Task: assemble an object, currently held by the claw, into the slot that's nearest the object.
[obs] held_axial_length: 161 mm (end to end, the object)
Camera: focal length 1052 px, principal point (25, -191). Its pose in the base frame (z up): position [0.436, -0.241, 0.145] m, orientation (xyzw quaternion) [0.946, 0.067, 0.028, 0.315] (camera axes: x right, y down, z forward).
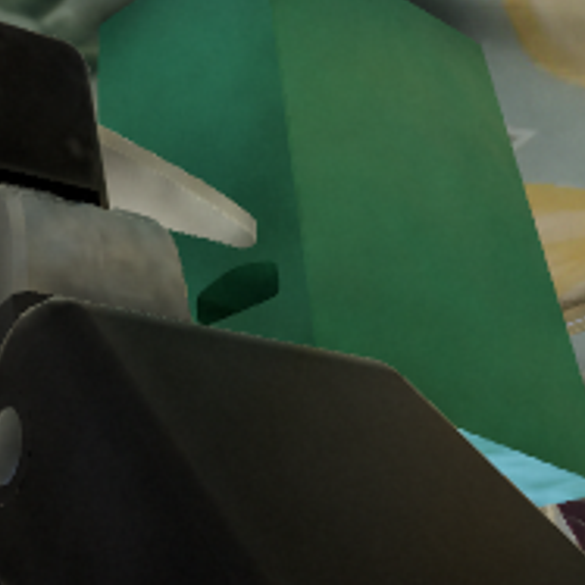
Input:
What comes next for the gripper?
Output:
Tilt the object's rear end 13° to the near side, pivoting on its leading end. Shift the object 0.0066 m toward the bottom of the picture and 0.0059 m to the far side. Then guide it straight in.
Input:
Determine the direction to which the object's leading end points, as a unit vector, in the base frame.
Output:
[0.93, -0.33, 0.17]
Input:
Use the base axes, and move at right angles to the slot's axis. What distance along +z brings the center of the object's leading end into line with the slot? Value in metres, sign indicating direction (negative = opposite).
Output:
0.0012
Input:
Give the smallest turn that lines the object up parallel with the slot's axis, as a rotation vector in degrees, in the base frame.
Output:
[5, 8, -9]
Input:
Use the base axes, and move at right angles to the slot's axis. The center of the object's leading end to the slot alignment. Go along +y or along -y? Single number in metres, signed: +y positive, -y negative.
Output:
-0.0078
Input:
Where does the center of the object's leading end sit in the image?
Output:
(252, 235)
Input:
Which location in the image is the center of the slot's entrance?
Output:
(236, 290)
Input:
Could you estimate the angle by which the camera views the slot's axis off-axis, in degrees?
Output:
49
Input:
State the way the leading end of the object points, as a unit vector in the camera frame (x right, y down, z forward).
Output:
[0.87, 0.46, 0.15]
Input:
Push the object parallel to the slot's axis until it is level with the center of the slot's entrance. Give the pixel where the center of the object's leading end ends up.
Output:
(284, 249)
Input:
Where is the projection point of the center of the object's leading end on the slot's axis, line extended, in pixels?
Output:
(204, 277)
